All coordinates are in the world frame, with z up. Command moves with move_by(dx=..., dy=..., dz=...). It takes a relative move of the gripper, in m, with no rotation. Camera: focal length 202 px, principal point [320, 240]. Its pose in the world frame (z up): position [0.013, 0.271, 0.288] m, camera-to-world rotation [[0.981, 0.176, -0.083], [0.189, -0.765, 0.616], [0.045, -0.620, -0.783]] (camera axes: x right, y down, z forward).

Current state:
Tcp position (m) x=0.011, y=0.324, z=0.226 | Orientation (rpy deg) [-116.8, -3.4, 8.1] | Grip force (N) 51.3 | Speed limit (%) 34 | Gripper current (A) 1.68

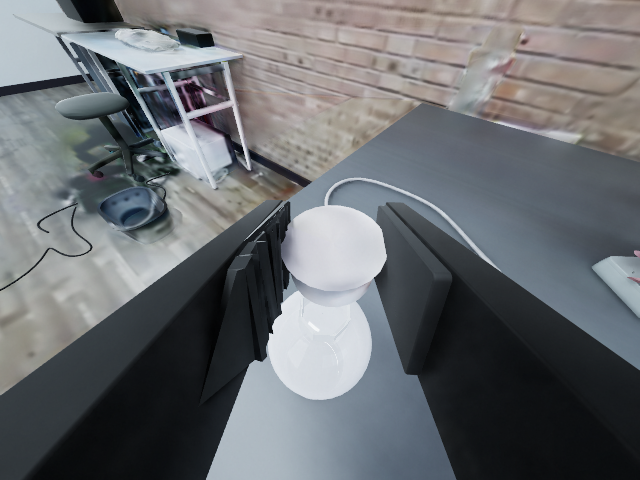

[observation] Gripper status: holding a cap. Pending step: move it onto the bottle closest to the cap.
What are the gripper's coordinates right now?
x=0.011, y=0.324, z=0.226

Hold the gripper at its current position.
move_by(dx=0.000, dy=0.000, dz=0.000)
